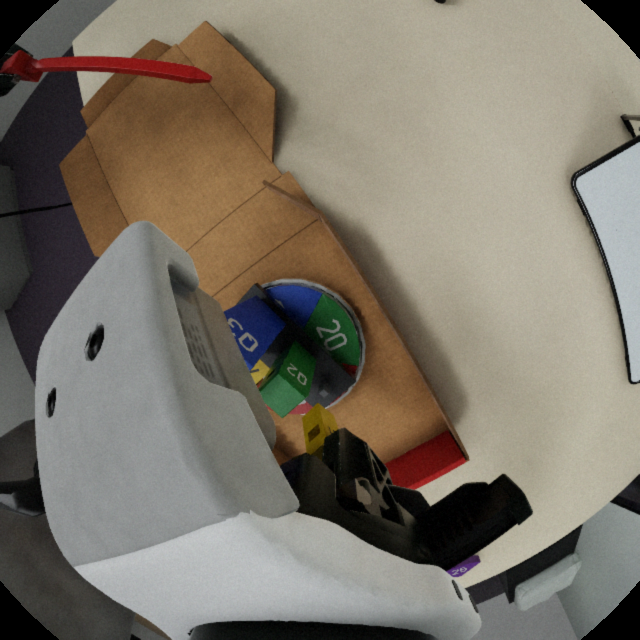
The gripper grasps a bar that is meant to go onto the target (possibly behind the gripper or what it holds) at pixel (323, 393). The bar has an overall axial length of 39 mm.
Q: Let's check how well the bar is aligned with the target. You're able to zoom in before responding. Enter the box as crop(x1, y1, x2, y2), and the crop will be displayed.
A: crop(260, 370, 360, 470)
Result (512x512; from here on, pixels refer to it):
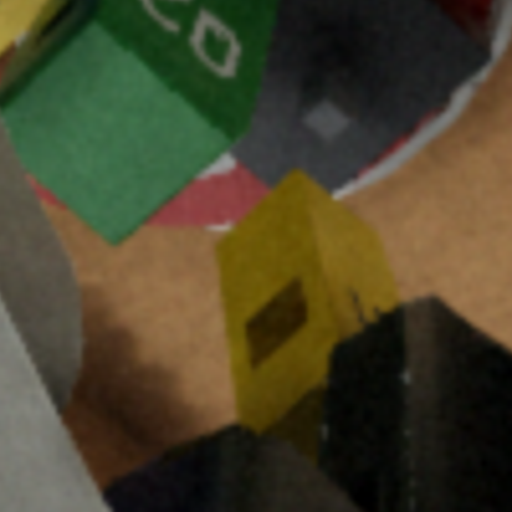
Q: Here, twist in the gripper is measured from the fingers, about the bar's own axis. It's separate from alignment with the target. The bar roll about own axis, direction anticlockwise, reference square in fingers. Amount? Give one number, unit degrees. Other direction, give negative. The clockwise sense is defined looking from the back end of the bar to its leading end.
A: 9.1
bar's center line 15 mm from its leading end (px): (312, 305)
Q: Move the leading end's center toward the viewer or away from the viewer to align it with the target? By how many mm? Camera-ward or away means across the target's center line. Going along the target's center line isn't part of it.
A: 2.3 mm away
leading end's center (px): (297, 239)
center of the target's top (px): (326, 120)
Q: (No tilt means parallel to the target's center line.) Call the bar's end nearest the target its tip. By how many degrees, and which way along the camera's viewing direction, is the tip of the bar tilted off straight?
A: 4.4° away from the camera
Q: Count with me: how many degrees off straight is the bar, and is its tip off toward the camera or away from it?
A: 4.4 degrees, away from the camera.
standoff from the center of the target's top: 35.7 mm
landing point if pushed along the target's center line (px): (316, 104)
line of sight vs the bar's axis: 29.7°
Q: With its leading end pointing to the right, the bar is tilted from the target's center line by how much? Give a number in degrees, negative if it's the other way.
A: -10.2
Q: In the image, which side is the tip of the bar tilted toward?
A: Left
